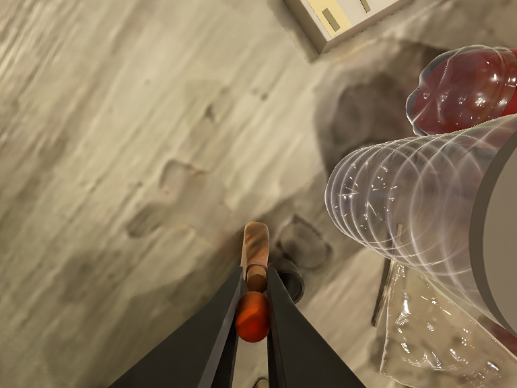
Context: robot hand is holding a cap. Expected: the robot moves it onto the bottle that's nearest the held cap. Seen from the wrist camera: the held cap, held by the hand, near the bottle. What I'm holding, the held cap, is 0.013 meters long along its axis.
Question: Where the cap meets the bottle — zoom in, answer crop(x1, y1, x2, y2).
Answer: crop(200, 250, 300, 350)
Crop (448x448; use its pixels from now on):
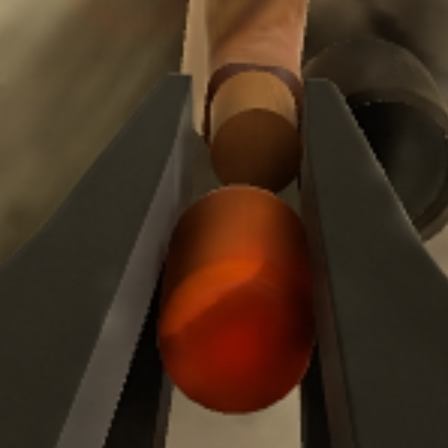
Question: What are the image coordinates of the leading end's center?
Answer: [239, 250]
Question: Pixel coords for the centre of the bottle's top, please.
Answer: [256, 153]
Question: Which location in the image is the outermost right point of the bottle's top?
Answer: [303, 149]
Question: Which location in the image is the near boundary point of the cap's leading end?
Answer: [235, 179]
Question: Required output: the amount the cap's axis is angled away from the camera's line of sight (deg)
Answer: 28°
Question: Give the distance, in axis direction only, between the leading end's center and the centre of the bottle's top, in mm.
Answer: 11.5 mm
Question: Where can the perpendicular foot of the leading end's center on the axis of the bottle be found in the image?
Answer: [262, 217]
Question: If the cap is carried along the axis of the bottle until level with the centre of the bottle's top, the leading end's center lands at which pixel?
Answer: [237, 183]
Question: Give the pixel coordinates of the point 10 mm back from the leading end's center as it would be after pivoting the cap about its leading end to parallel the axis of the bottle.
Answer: [243, 325]
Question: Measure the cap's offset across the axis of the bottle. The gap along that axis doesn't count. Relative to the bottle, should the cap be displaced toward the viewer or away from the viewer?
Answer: Toward the viewer
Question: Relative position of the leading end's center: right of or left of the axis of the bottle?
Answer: left
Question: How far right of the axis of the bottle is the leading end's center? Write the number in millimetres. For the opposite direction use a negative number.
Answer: -2.2
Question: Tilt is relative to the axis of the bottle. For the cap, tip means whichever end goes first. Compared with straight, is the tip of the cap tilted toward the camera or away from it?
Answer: The tip is tilted 3° away from the camera.
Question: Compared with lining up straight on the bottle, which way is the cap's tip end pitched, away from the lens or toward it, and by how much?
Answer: Away from the lens, 3°
